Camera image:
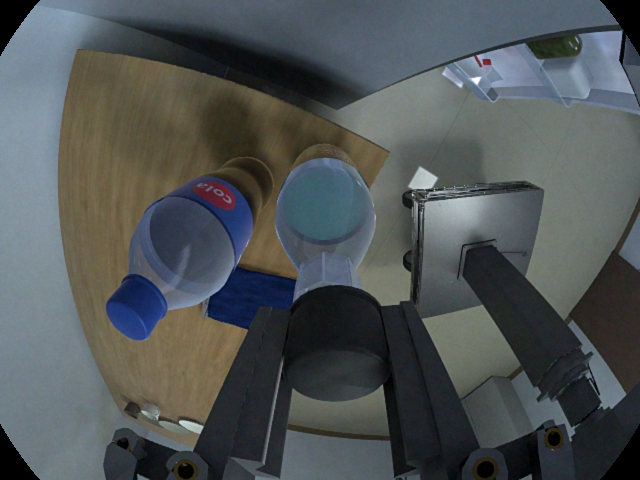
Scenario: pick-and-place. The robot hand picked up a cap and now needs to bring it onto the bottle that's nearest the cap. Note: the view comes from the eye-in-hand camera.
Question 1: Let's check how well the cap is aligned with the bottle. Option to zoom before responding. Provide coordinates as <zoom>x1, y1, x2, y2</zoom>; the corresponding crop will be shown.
<zoom>230, 210, 430, 410</zoom>
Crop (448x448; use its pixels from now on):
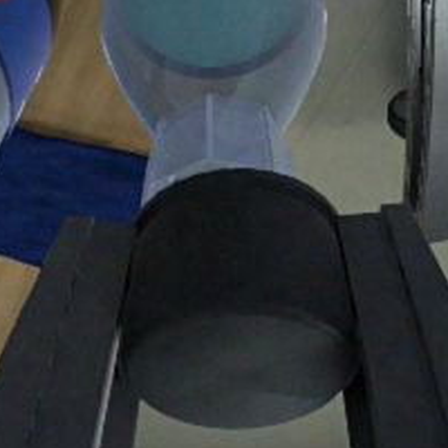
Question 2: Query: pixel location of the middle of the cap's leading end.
[236, 254]
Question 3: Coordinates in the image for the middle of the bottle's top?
[219, 223]
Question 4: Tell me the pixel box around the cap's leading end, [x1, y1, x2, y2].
[127, 168, 346, 320]
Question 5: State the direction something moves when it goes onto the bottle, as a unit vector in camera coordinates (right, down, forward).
[0.01, -0.46, 0.89]
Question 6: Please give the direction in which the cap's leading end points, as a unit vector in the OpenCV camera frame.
[0.02, -0.45, 0.89]
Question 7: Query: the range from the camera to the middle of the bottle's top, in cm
10.8 cm
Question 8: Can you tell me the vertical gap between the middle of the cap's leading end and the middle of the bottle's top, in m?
0.0100
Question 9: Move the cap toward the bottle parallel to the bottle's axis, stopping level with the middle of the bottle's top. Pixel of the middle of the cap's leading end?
[234, 216]
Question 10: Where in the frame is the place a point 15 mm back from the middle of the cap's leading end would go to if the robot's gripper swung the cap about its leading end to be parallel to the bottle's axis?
[240, 323]
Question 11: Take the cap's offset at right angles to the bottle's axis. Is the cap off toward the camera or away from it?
toward
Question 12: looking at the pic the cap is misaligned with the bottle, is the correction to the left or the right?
to the left
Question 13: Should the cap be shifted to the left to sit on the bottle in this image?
Yes
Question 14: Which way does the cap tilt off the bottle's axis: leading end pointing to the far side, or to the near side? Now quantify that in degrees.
0°
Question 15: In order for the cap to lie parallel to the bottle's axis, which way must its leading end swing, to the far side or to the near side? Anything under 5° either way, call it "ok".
ok
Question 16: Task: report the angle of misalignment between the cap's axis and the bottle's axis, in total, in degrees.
1
